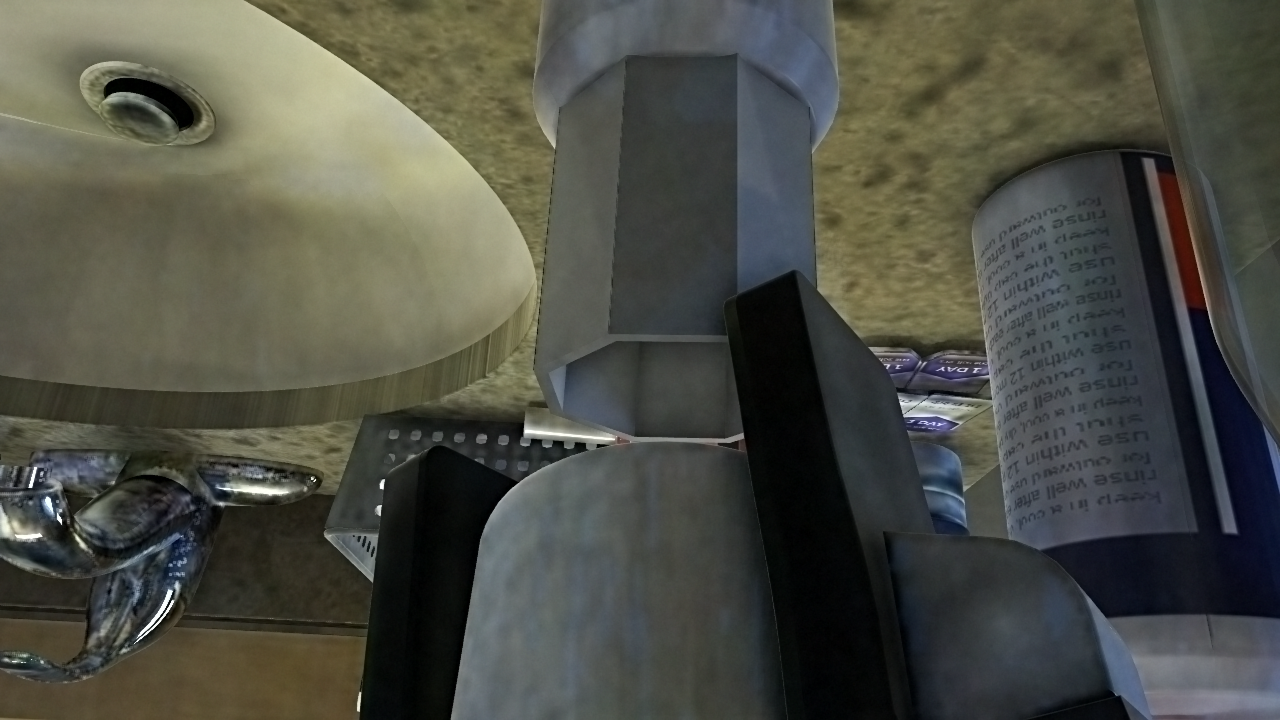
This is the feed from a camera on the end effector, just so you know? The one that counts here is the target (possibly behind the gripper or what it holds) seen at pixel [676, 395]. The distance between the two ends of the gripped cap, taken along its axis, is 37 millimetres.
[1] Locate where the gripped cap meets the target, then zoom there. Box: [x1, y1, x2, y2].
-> [500, 120, 1100, 720]
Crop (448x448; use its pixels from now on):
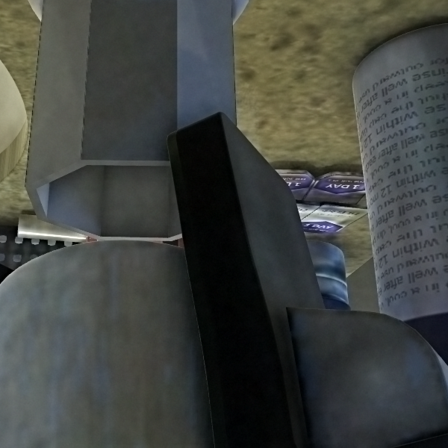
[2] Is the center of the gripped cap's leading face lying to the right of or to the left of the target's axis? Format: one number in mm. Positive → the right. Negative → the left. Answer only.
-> -0.5
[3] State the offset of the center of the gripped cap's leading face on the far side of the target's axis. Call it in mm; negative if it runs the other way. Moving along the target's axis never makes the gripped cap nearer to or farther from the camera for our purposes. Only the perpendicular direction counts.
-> 0.2
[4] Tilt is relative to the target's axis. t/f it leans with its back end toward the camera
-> true
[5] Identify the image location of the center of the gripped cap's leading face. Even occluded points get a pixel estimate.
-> x=124, y=318
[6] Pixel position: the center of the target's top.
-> x=131, y=205
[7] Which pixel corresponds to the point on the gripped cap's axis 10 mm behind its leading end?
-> x=122, y=389
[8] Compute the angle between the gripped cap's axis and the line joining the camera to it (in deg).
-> 56 degrees
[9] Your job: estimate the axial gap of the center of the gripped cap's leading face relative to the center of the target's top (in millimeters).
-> 15.8 mm
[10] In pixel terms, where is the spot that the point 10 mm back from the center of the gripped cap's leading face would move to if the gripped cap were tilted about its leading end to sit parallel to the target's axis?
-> x=122, y=399
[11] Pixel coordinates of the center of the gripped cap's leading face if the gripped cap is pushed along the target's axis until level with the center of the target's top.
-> x=128, y=205
